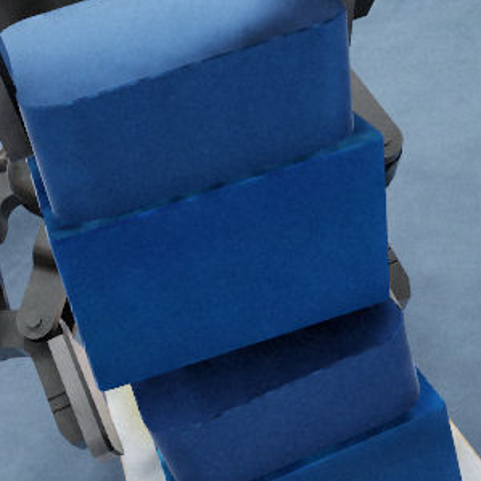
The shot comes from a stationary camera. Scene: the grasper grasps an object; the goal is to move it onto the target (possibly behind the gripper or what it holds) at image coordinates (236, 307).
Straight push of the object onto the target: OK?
No. Swing the object's upper end 9° left, pivoting on its leading end. Move the object 4.1 mm right and 9.5 mm toward the camera. Then slide it straight on.
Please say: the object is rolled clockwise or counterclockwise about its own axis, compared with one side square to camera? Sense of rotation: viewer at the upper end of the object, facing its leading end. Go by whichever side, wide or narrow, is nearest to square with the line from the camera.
Counterclockwise
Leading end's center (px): (201,268)
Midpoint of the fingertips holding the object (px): (161,73)
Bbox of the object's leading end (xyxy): [55, 174, 394, 393]
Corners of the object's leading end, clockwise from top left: (55,244), (278,174), (394,299), (98,393)
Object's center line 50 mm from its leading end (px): (159,67)
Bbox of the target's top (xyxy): [98, 197, 420, 447]
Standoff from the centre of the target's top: 7.3 mm
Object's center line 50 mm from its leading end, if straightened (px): (124,82)
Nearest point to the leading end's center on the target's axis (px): (226,284)
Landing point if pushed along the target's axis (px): (210,290)
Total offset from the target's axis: 10.3 mm
